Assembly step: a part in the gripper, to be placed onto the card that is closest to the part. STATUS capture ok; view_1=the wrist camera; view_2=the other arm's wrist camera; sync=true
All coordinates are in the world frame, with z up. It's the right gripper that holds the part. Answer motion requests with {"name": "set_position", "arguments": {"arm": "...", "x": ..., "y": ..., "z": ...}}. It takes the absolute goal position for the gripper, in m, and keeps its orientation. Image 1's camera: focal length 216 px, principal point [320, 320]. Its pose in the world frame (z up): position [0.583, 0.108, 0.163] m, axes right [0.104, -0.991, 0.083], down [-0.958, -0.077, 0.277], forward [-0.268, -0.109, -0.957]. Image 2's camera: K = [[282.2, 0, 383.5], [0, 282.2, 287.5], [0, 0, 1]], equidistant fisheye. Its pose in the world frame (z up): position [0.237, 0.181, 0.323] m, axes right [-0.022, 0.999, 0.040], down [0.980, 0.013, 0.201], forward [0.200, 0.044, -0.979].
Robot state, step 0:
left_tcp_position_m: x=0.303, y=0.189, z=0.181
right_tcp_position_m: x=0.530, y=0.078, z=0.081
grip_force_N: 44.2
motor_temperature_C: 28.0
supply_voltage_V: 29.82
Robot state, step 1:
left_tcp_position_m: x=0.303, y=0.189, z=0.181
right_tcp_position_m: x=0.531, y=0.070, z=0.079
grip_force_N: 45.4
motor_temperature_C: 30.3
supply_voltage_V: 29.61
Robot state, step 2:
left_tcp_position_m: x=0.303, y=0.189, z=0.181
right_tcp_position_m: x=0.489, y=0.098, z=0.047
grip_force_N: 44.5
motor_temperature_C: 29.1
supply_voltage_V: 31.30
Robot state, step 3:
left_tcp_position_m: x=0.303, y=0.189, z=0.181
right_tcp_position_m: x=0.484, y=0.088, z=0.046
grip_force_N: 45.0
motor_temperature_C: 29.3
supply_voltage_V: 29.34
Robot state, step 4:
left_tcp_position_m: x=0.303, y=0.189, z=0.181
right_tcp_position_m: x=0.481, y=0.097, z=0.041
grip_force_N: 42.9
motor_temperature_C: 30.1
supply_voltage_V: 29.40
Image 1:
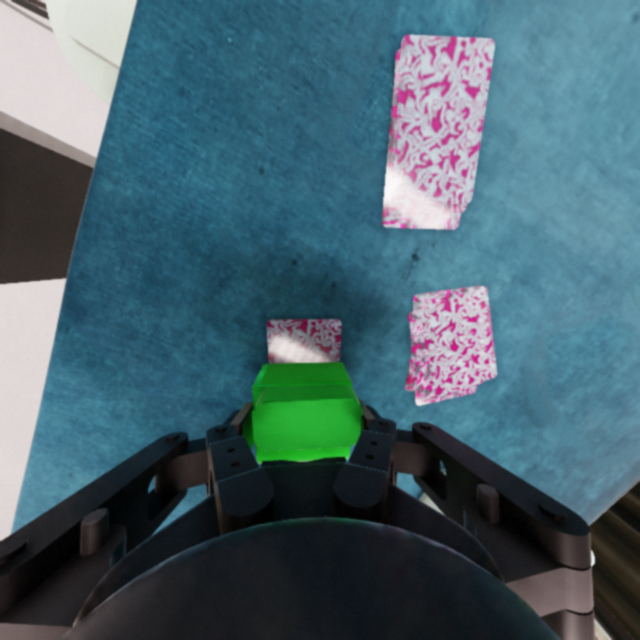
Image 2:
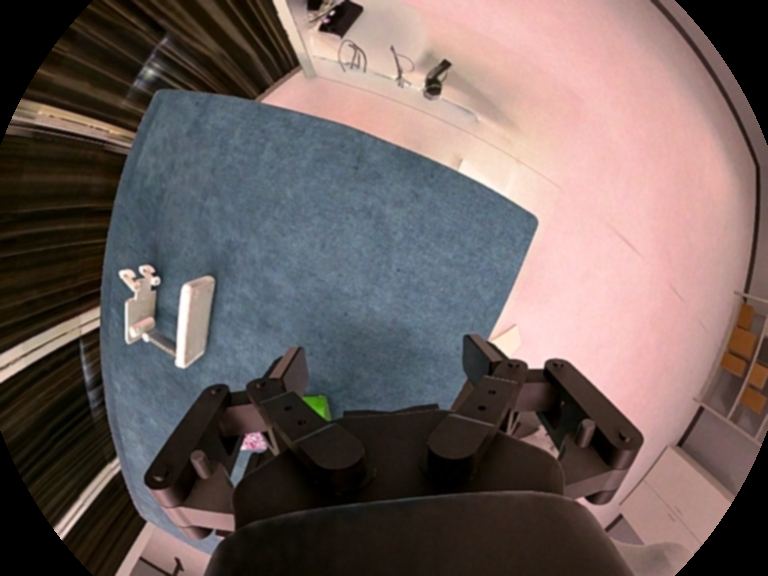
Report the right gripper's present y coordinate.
0.097

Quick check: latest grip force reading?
42.9 N

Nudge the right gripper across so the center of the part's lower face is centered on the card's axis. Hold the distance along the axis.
{"name": "set_position", "arguments": {"arm": "right", "x": 0.501, "y": 0.098, "z": 0.041}}
